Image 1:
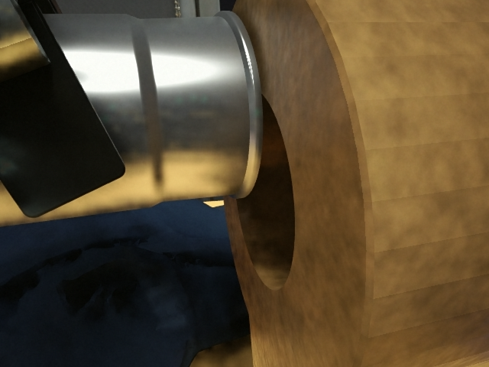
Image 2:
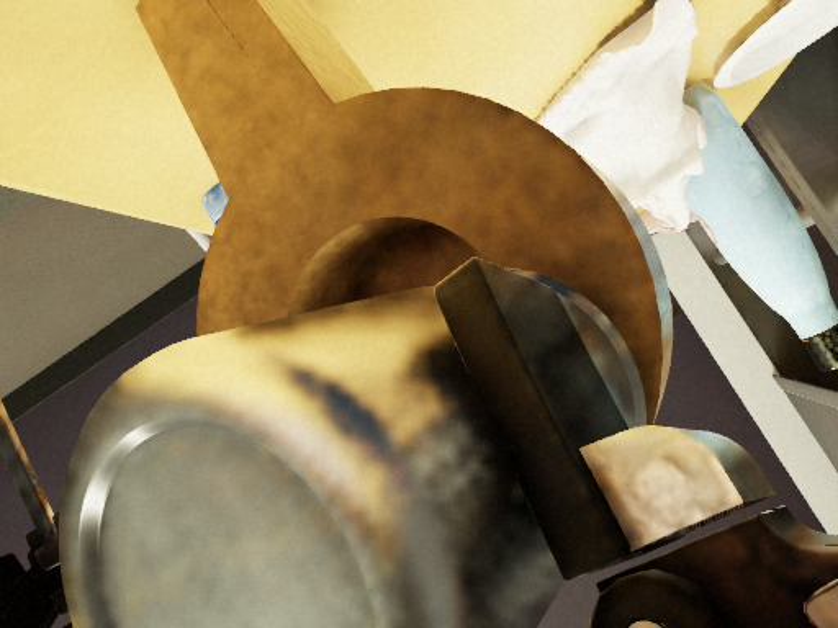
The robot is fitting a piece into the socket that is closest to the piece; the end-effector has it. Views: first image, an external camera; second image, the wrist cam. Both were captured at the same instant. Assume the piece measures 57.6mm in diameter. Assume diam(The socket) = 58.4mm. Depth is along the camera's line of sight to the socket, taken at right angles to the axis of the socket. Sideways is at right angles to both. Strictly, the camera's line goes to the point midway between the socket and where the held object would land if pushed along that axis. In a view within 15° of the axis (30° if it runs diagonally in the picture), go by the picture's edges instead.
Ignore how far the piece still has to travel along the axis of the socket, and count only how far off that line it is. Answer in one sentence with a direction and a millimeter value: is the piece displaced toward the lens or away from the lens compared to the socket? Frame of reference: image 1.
It is displaced 12.4 mm away from the lens.
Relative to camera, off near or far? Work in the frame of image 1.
Far
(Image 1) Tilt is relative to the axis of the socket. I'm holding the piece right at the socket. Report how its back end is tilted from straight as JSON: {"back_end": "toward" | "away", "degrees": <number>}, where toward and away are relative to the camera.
{"back_end": "toward", "degrees": 4}
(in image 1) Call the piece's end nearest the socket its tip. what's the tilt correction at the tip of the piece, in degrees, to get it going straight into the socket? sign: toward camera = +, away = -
+4°
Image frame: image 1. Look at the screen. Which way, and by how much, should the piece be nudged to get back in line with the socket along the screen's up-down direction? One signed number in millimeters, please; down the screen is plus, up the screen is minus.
+25.5 mm
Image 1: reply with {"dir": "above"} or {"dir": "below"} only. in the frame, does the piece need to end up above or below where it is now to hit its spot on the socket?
{"dir": "below"}
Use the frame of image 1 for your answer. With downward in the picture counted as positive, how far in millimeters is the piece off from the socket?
-25.5 mm
